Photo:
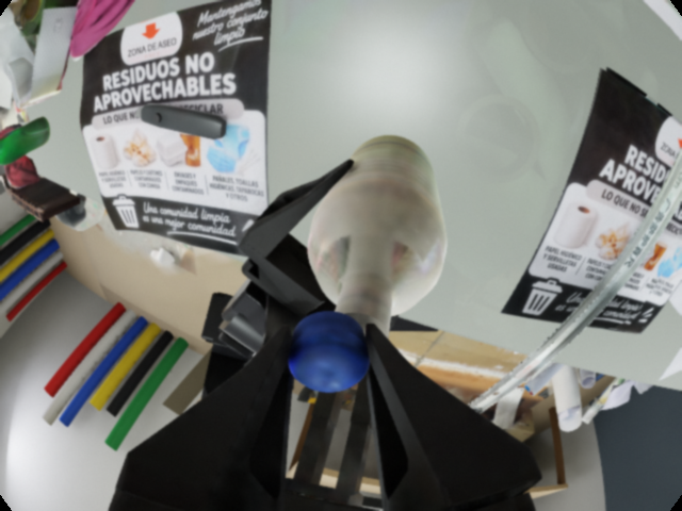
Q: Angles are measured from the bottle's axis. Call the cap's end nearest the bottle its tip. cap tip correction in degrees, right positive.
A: 11
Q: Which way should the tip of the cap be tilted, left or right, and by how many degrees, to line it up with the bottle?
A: Right, 11 degrees
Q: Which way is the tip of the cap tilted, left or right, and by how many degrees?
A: Left, 11 degrees
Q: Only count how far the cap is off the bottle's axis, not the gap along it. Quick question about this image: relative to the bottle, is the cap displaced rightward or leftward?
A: It's displaced leftward.
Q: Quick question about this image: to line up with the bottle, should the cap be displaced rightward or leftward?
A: It should be displaced rightward.
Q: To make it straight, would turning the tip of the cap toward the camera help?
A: Yes
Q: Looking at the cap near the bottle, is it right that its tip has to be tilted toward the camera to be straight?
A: Yes
